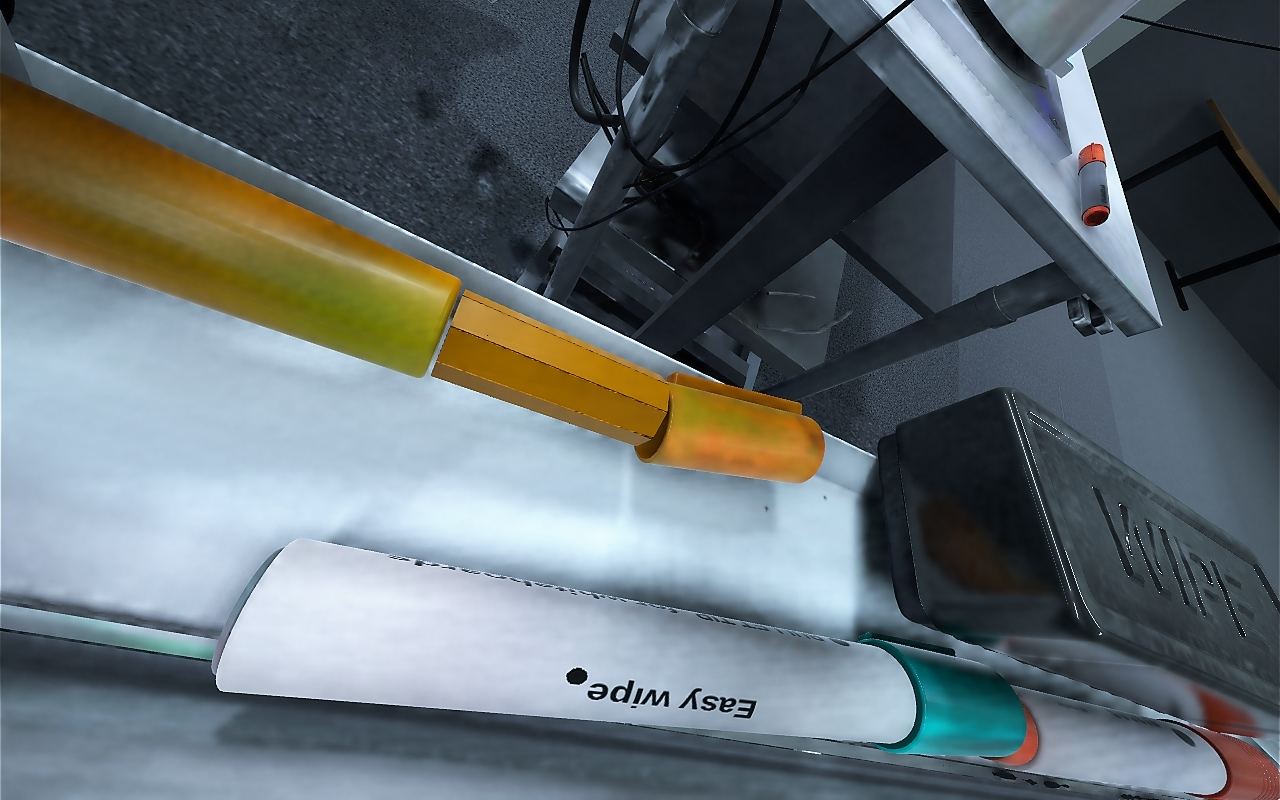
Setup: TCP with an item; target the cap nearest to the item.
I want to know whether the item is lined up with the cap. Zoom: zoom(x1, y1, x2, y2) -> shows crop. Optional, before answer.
zoom(390, 240, 770, 620)
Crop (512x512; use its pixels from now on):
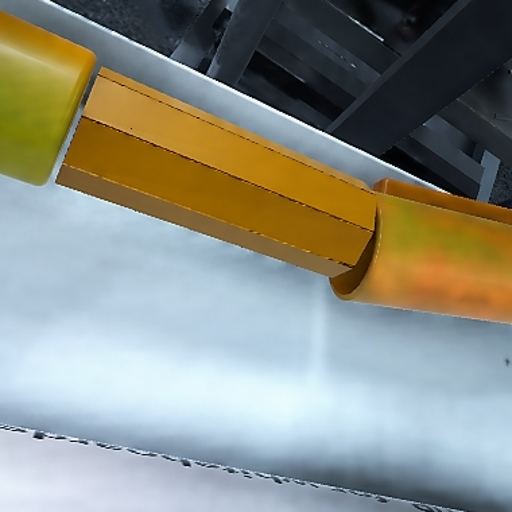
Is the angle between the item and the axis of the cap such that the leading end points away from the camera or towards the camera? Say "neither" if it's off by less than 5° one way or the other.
neither
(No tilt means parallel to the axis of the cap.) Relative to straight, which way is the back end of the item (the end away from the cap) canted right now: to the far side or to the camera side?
Camera side
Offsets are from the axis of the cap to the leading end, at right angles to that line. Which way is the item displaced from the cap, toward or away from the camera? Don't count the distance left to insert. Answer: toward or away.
toward
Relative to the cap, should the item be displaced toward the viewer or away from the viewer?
Away from the viewer
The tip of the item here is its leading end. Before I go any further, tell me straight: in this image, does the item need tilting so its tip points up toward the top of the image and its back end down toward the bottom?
Yes
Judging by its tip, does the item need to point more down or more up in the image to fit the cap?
up
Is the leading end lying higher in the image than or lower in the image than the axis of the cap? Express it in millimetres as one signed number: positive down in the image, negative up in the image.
-1.9
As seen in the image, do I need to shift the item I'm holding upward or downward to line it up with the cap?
downward
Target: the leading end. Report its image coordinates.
(347, 229)
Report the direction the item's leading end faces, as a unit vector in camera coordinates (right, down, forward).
[0.84, 0.33, 0.43]
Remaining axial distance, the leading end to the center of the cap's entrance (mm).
2.7 mm
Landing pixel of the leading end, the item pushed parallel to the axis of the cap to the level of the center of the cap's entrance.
(365, 233)
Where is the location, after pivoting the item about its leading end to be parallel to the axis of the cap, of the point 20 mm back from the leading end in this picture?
(202, 198)
